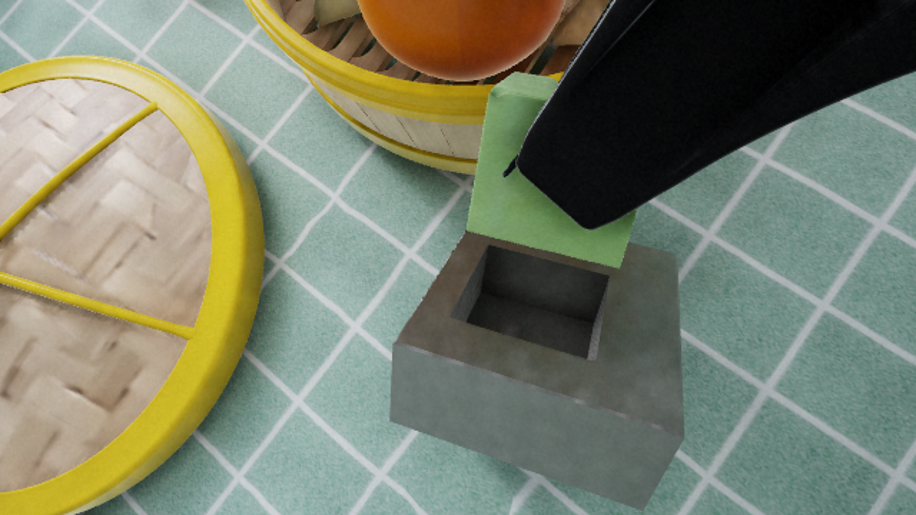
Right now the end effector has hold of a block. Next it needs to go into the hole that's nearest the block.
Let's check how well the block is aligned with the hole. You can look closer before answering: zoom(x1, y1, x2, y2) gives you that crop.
zoom(370, 110, 700, 440)
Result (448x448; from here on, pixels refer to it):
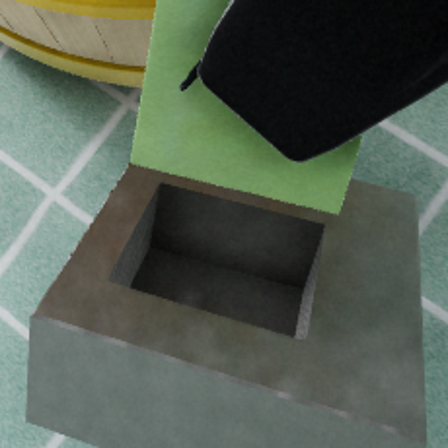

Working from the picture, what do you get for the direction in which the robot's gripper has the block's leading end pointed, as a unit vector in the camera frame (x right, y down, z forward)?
[-0.14, 0.88, 0.45]

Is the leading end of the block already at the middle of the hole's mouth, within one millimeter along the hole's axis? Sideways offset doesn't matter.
no

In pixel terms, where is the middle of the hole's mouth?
(224, 250)

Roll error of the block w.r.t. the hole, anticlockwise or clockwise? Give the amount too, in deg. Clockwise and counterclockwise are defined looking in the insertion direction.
3.7° anticlockwise

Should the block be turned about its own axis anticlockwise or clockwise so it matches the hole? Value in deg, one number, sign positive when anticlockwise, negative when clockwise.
-3.7

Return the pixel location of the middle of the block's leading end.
(241, 153)

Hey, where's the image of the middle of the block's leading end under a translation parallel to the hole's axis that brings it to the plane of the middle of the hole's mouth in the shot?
(218, 253)

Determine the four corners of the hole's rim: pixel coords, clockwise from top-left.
(160, 181), (325, 224), (307, 341), (105, 281)

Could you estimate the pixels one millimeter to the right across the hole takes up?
5.0

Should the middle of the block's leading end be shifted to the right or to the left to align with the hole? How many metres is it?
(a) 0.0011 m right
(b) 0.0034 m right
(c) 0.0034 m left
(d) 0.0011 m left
a

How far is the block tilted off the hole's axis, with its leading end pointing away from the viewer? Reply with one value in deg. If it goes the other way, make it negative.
-8.0

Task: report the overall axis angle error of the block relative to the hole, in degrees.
8.0
